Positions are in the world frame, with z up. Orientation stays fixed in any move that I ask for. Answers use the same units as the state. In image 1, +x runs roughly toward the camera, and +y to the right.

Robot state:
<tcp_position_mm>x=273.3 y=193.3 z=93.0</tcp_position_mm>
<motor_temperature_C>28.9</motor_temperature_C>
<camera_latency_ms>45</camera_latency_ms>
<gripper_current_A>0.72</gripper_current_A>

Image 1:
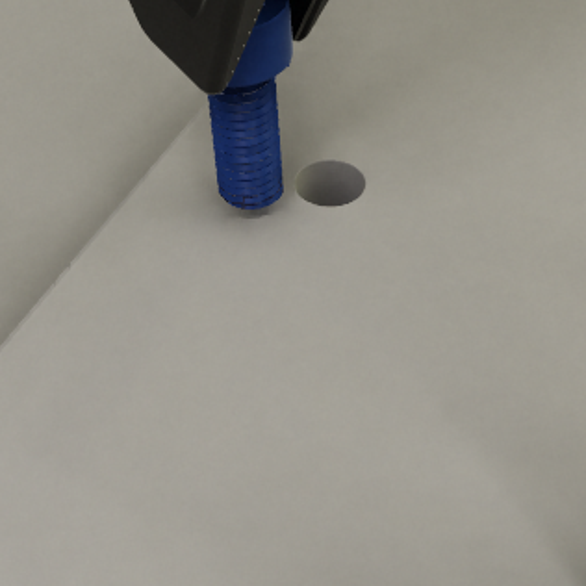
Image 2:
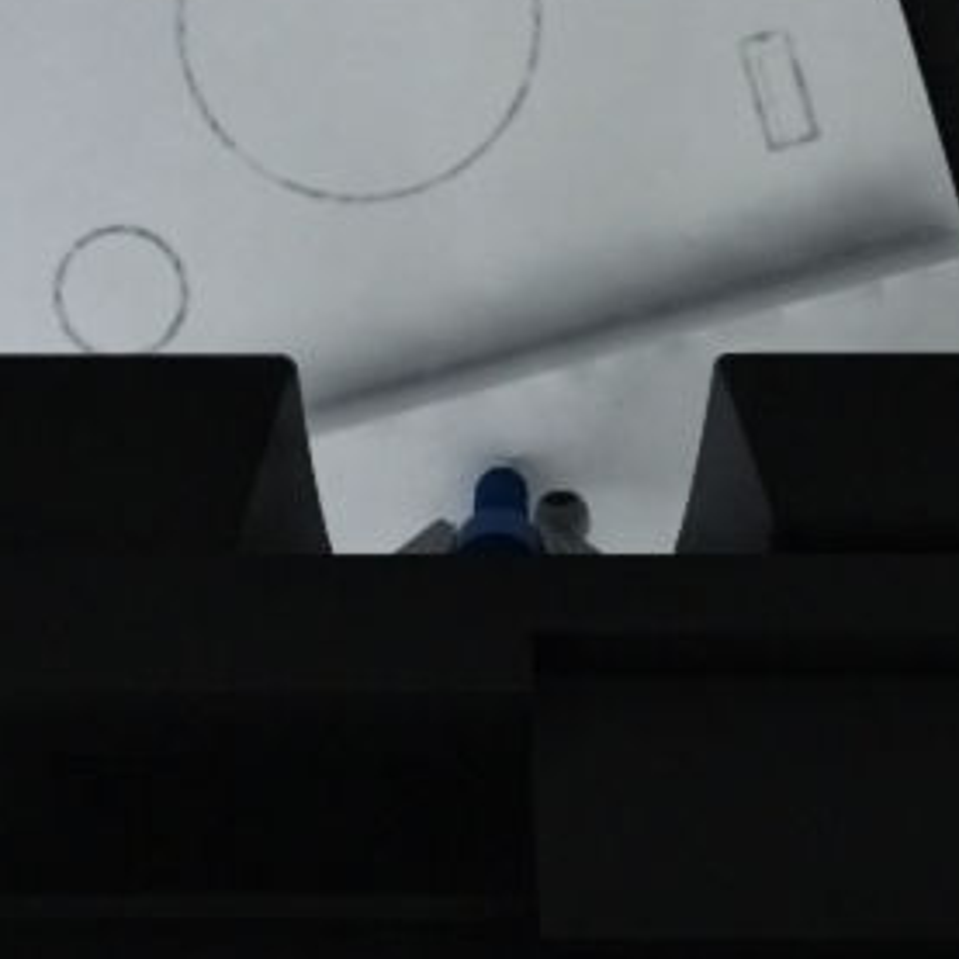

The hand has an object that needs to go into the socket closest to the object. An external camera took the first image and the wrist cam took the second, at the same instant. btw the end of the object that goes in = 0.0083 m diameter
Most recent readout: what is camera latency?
45 ms
